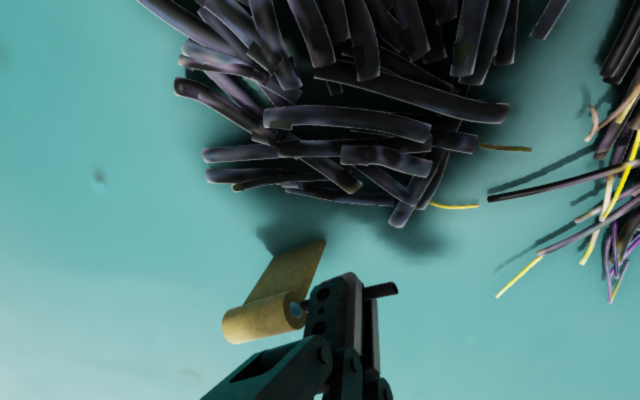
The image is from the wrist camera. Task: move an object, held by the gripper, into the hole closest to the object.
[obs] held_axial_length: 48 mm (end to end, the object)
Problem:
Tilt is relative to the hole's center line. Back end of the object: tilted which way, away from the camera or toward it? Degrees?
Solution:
Toward the camera, 2°

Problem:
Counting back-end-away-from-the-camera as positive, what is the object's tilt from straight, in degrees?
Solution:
-2 degrees
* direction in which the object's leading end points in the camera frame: [-0.80, 0.31, 0.51]
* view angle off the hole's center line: 52 degrees
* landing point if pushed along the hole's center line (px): (298, 307)
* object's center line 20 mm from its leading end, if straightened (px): (338, 297)

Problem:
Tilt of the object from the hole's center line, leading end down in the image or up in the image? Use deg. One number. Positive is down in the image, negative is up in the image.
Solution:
-3

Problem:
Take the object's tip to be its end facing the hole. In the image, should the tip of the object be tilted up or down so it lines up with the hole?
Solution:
down
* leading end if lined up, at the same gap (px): (301, 308)
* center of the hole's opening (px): (295, 309)
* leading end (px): (304, 306)
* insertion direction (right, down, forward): [-0.81, 0.35, 0.48]

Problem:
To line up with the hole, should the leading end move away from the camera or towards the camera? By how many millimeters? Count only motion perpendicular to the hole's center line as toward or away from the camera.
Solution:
2.6 mm towards

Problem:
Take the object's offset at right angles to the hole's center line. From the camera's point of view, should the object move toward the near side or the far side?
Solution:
Toward the near side.
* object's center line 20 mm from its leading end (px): (338, 299)
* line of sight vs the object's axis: 52 degrees
